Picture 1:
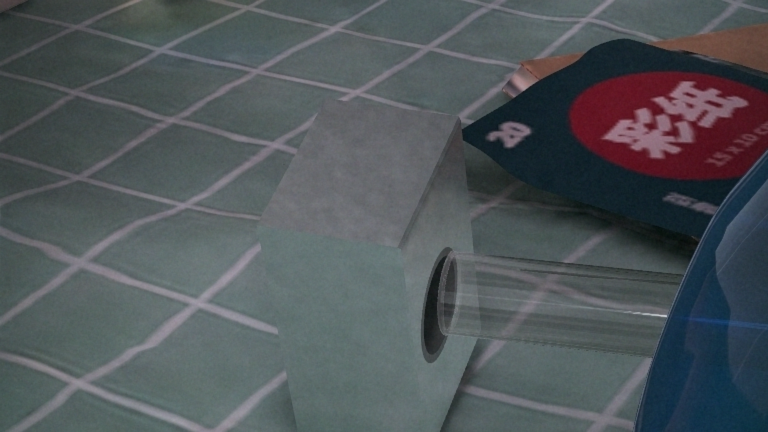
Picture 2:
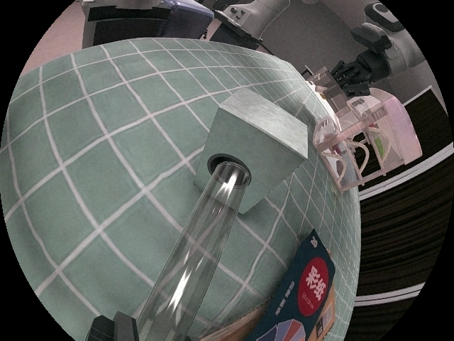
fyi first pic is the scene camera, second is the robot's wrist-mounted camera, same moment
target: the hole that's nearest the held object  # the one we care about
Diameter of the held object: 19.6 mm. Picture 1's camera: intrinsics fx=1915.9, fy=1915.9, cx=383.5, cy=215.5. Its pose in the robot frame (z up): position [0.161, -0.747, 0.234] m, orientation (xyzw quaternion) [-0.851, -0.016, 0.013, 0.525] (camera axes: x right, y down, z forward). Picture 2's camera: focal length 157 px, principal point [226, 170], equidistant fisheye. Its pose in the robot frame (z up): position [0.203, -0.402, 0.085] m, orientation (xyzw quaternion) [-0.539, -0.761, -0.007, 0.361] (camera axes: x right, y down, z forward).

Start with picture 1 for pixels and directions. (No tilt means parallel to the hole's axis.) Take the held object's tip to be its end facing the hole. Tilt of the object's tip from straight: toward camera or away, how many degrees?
Toward, 1.8°
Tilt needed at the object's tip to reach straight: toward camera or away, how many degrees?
Away, 1.8°
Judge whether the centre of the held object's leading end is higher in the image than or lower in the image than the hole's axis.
higher
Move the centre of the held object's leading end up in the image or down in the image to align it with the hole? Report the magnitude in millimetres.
down, 3.1 mm
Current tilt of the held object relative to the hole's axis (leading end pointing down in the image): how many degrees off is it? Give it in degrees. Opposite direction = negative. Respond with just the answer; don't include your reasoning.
+3.2
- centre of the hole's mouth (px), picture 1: [439, 305]
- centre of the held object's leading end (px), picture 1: [447, 292]
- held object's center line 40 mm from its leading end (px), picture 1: [622, 311]
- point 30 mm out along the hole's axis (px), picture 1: [567, 326]
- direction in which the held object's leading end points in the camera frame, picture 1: [-0.96, -0.09, 0.27]
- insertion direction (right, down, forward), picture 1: [-0.94, -0.15, 0.30]
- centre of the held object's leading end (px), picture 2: [232, 174]
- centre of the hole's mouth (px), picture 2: [228, 172]
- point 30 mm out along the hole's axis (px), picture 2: [202, 217]
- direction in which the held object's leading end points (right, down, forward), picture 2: [0.33, -0.69, 0.65]
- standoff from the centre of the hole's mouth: 1.4 mm
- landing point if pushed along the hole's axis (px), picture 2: [233, 173]
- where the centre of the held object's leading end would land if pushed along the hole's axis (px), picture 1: [442, 291]
